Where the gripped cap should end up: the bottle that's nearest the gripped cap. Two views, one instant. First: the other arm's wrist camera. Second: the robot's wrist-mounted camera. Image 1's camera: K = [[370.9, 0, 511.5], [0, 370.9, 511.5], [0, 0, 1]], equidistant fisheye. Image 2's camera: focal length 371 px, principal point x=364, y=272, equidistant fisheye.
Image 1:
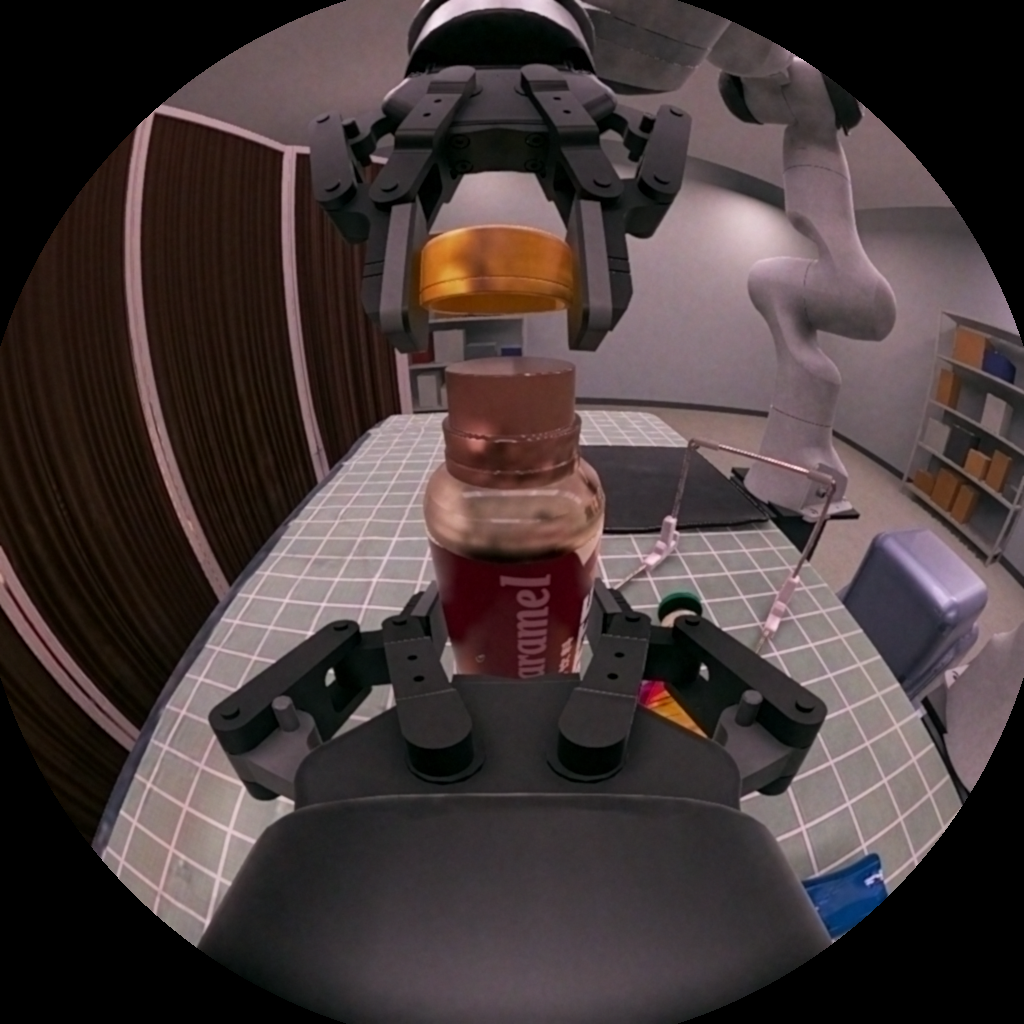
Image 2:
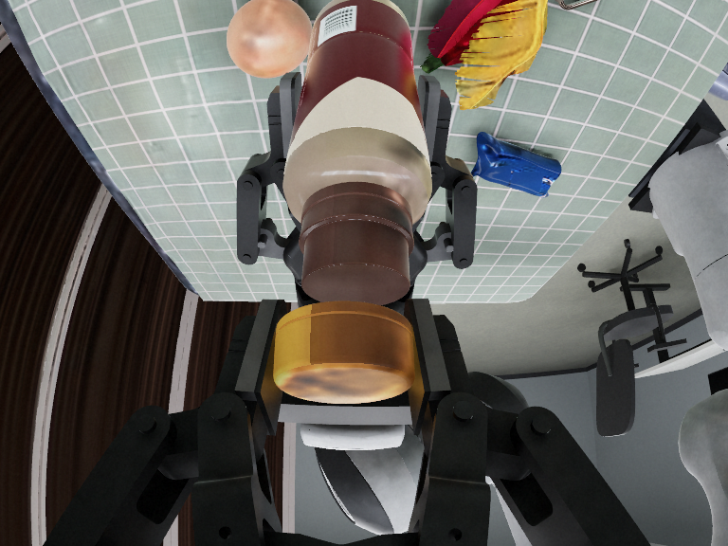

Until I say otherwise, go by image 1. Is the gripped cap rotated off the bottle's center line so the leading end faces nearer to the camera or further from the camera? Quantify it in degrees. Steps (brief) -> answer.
If it were straight, the gripped cap would be seen about 91° from end-on
It's seen about 99° from end-on
Its tail end leans 99 - 91 = 8° further from the camera, so its leading end points nearer to the camera
So: Nearer, 8 degrees

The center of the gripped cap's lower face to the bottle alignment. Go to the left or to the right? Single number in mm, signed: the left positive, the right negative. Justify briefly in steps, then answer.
Leading end at x=496, y=305, bottle at x=510, y=363
Gap along the axis ≈ 15.7 mm
Pushed straight on, it lands at x=498, y=362
Its miss has a component of 12.1 px to the left
Scale that way ≈ 3.75 px/mm
Offset = 12.1 / 3.75 = 3.2 mm
So: -3.2

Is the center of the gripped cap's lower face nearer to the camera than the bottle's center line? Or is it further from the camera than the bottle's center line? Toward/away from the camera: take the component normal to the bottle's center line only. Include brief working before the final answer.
Image 1: leading end at x=496, y=305, bottle at x=510, y=363
Image 2: leading end at x=344, y=334, bottle at x=355, y=289
Let g be the gap along the axis, d the offset away from image 1's camera, and s the offset to the right in image 1
s ≈ -3.2 mm
In image 1 it looks 16.0 mm out along the axis: 0.99 g + 0.13 d = 16.0
In image 2 it looks 13.2 mm out along the axis: 0.91 g - 0.41 d - 0.01 s = 13.2
Solving: g = 15.8 mm, d = 2.9 mm
So: Further

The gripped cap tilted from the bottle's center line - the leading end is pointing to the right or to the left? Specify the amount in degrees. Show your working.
Leading end at x=496, y=305
10 mm back along its center line: x=496, y=270
If it were straight, that would be at x=495, y=269
The difference has a component of 0.7 px to the right
At about 3.85 px/mm, that's 0.7 / 3.85 = 0.2 mm
Its tail end leans asin(0.2 / 10) = 1° that way, so its leading end points to the left
So: Left, 1 degree
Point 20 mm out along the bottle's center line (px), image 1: x=508, y=288
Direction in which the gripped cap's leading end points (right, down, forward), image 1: [0.00, 0.92, 0.39]
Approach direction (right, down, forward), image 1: [0.01, 0.86, 0.51]
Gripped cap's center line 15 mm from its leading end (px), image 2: x=344, y=382
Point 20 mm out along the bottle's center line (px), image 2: x=355, y=350
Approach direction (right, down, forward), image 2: [0.00, -0.89, 0.45]
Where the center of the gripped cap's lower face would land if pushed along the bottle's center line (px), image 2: x=345, y=285
